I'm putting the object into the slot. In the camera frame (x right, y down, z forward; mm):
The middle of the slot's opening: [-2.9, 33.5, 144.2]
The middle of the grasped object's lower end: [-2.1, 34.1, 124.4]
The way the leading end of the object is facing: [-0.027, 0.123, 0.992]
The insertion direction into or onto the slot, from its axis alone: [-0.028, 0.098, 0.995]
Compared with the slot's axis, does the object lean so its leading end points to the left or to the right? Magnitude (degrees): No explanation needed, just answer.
0°

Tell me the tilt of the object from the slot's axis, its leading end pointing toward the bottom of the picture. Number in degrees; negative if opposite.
1

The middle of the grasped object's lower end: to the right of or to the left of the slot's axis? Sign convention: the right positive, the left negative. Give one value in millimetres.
0

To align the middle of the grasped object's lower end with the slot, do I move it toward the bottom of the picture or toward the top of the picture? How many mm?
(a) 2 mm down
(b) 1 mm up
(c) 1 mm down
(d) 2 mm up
d
